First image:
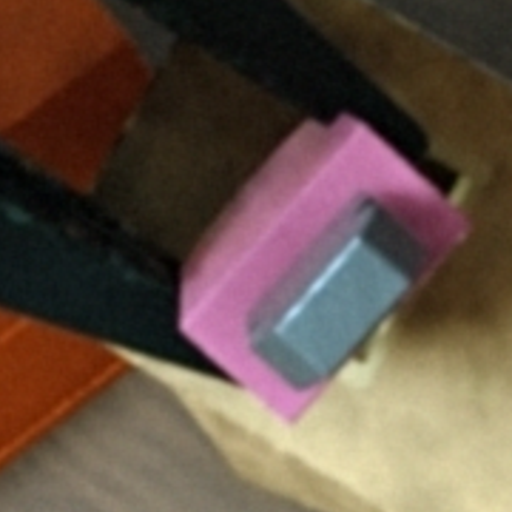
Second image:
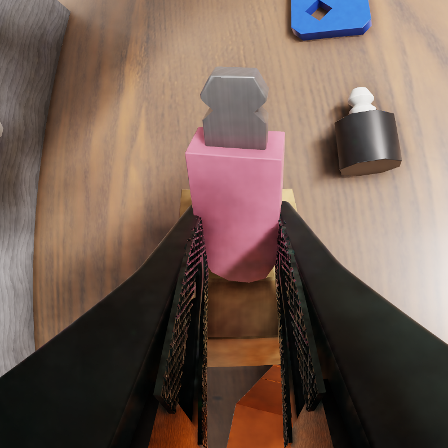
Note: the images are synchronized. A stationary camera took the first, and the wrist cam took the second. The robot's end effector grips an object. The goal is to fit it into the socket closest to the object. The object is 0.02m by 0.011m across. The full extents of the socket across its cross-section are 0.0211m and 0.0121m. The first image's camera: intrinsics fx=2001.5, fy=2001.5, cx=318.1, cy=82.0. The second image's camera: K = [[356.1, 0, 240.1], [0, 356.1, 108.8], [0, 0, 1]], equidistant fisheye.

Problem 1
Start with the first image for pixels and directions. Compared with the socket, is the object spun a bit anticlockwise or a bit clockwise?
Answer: clockwise
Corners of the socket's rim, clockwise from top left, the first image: x=366, y=118, x=473, y=181, x=363, y=365, x=257, y=302
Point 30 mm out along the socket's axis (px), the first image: x=353, y=282
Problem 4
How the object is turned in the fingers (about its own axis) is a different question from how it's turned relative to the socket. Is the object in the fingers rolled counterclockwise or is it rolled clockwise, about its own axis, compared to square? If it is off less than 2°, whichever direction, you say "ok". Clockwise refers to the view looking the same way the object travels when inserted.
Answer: Clockwise
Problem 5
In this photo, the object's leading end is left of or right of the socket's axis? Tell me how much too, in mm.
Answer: Left, 6 mm
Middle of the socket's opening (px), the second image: x=239, y=262
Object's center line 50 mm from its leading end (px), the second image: x=235, y=112
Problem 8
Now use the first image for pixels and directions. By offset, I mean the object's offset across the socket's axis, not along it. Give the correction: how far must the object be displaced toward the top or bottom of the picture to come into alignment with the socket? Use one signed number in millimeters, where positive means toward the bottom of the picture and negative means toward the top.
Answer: +3 mm
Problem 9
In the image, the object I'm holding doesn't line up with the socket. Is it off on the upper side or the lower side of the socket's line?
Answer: upper
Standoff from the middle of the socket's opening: 8 mm
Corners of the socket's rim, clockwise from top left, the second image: x=206, y=246, x=270, y=245, x=274, y=276, x=205, y=278
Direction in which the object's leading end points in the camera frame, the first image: [-0.06, -0.03, 1.00]
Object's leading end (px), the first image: x=296, y=215
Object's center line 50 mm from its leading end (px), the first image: x=333, y=288
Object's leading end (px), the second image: x=241, y=267
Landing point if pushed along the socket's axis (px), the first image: x=301, y=207
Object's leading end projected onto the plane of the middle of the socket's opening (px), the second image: x=240, y=281
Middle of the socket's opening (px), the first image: x=365, y=242
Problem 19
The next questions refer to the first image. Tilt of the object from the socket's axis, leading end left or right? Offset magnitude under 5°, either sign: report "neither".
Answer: Left
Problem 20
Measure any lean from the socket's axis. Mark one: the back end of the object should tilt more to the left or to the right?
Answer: left
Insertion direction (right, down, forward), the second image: [-0.03, 0.84, 0.55]
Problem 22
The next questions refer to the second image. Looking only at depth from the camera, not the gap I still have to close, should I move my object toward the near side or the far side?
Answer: Toward the far side.
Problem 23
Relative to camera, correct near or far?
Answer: Far
